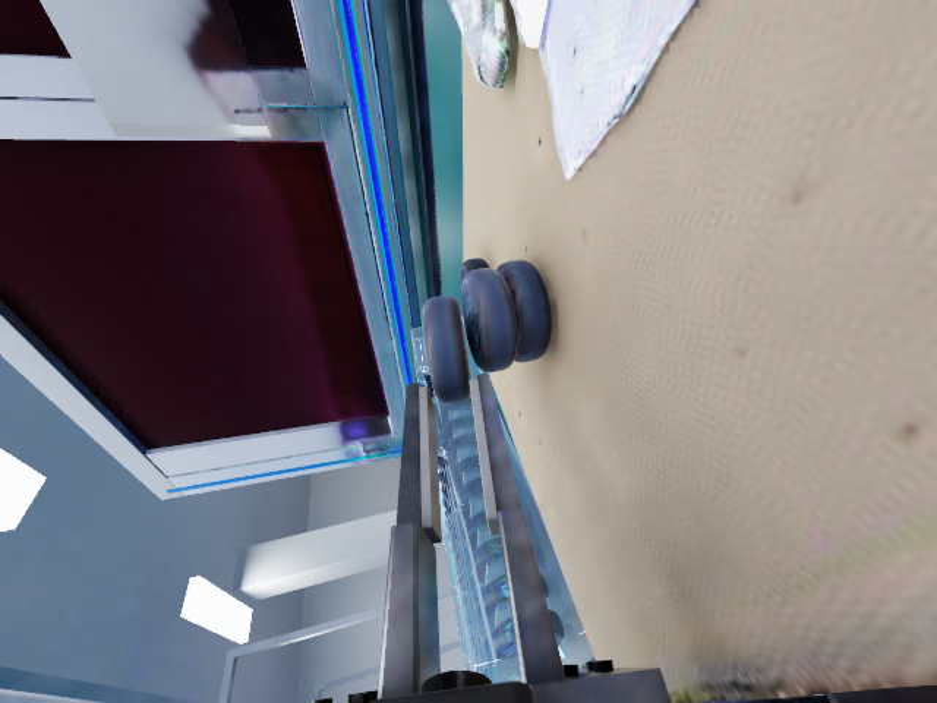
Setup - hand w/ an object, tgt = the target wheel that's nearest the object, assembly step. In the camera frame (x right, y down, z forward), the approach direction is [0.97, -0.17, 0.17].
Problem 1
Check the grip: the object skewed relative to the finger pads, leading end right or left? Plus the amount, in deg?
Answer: right, 90°
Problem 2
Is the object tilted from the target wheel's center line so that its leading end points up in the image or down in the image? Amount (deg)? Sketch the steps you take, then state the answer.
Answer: Leading end at [465, 347]
10 mm back along its center line: [441, 350]
If it were straight, that would be at [441, 351]
The difference has a component of 0.6 px up in the image
At about 2.45 px/mm, that's 0.6 / 2.45 = 0.2 mm
Its back end leans asin(0.2 / 10) = 1° that way, so its leading end points down in the image
=> down, 1°
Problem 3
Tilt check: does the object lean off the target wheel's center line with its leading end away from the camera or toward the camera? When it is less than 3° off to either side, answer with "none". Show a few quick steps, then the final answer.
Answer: If it were straight, the object would be seen about 80° from end-on
It's seen about 91° from end-on
Its back end leans 91 - 80 = 11° away from the camera, so its leading end points toward the camera
=> toward
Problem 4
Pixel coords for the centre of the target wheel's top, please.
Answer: [470, 323]
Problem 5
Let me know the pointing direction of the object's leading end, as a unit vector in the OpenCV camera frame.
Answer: [0.99, -0.15, -0.01]
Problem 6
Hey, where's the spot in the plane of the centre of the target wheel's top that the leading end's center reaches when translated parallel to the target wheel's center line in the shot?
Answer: [476, 345]
